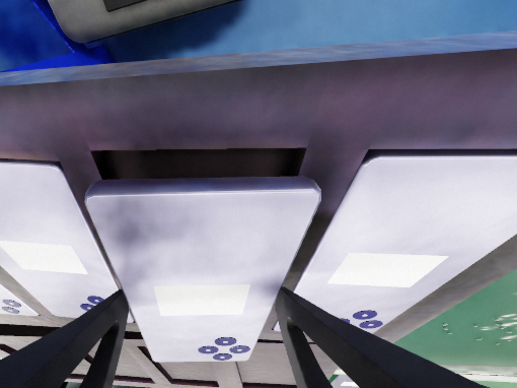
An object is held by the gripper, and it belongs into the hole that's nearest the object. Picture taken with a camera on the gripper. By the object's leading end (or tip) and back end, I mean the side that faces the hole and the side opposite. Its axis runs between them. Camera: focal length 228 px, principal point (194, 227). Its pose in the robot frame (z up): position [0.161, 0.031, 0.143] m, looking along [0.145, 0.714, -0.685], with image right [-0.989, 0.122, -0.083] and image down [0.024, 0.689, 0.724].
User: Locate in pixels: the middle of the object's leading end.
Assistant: (201, 300)

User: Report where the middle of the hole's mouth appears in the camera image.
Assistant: (201, 274)

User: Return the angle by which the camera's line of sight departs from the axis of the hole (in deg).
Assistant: 58°

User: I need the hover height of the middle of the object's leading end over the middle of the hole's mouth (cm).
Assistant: 1.50 cm

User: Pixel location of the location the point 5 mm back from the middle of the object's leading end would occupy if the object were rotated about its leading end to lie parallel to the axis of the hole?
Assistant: (200, 308)

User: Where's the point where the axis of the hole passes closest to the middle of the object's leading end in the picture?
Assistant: (200, 297)

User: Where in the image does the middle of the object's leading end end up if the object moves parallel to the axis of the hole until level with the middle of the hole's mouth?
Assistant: (202, 277)

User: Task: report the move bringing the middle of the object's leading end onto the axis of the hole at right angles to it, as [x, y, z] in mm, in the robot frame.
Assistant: [0.2, -3.2, 0.0]

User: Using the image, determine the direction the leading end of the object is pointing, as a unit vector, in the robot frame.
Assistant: [0.10, 0.04, -0.99]

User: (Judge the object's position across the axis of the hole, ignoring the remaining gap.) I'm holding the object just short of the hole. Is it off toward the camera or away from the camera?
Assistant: It's off away from the camera.

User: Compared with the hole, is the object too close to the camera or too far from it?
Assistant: Too far

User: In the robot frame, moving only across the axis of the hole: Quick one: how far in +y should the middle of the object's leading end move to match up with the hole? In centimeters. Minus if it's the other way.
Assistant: -0.32

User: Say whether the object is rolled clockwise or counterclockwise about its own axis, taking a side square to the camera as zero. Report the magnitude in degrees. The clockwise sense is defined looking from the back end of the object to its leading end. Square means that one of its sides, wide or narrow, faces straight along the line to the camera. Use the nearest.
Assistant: Clockwise, 1°

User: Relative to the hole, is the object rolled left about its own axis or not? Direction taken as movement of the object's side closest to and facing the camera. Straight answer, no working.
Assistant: No

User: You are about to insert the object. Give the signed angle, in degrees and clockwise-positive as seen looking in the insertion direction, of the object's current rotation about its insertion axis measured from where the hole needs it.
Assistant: +2°

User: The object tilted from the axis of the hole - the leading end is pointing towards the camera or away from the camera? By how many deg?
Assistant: Away, 3°

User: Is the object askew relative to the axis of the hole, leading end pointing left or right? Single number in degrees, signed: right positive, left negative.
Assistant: -5

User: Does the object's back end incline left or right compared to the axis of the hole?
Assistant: Right

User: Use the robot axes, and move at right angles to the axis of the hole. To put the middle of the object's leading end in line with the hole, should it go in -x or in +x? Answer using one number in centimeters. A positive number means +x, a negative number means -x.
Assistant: +0.02

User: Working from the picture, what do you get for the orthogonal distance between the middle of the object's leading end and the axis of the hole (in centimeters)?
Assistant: 0.32 cm

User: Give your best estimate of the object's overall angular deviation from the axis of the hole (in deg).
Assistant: 6°
